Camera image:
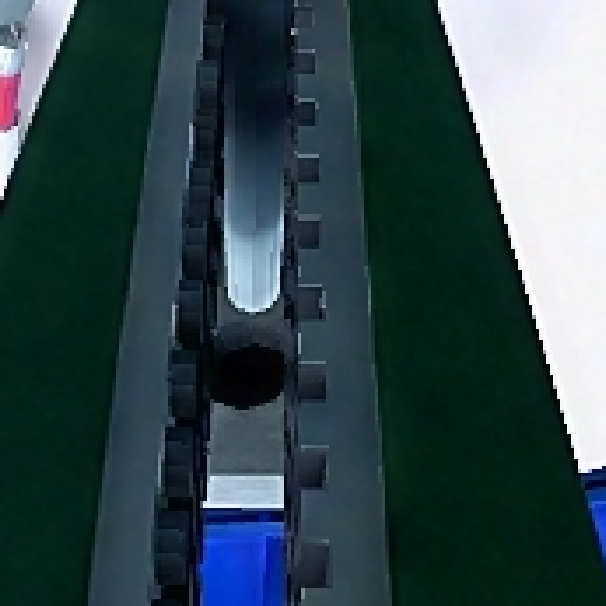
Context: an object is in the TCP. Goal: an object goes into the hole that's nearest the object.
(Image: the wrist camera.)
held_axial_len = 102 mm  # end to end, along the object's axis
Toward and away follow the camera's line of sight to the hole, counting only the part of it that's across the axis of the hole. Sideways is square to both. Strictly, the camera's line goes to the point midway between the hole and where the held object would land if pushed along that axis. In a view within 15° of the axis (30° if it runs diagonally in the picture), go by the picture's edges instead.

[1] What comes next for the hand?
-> Tilt the object's tail end 7 degrees to the left, pivoting on its leading end. Shift the object 3.8 mm to the left and 2.4 mm nearer to the camera. Then push it straight in.
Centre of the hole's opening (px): x=244, y=363
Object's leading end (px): x=253, y=292
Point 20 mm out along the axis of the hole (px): x=219, y=307
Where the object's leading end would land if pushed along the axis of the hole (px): x=268, y=335
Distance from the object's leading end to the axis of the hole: 4.5 mm
